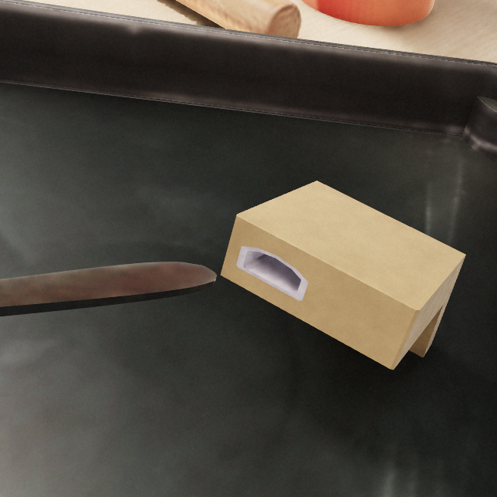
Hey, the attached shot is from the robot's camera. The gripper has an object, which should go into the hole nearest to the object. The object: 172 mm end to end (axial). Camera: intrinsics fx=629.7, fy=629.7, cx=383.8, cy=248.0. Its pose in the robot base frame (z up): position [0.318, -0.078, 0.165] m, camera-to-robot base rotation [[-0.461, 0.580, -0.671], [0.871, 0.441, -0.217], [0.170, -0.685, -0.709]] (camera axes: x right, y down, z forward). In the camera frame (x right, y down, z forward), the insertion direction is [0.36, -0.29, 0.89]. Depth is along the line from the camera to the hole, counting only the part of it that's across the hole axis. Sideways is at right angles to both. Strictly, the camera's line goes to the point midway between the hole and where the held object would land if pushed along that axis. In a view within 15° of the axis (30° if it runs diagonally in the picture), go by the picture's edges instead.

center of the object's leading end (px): x=207, y=272
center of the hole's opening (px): x=272, y=269
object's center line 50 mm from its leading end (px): x=28, y=290
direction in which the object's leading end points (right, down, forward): [0.24, -0.02, 0.97]
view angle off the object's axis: 29.8°
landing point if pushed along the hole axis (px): x=234, y=258

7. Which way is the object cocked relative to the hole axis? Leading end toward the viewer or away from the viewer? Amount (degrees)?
away, 14.3°

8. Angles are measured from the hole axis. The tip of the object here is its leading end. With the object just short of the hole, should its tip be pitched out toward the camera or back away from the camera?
Out toward the camera

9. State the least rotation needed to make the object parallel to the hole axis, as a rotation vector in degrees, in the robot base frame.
[0, 18, 0]

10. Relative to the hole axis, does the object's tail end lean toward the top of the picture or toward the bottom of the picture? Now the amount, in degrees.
up, 10.6°

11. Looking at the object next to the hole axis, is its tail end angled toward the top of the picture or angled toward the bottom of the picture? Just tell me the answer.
up

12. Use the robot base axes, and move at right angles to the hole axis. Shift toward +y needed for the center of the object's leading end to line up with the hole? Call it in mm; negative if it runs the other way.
10.3

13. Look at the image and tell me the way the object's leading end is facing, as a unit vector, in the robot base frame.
[-0.77, -0.01, -0.64]

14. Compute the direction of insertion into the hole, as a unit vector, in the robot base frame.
[-0.93, 0.00, -0.37]

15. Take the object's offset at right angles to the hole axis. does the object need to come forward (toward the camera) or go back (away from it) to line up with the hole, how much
forward, 7.9 mm

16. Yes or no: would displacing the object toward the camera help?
Yes
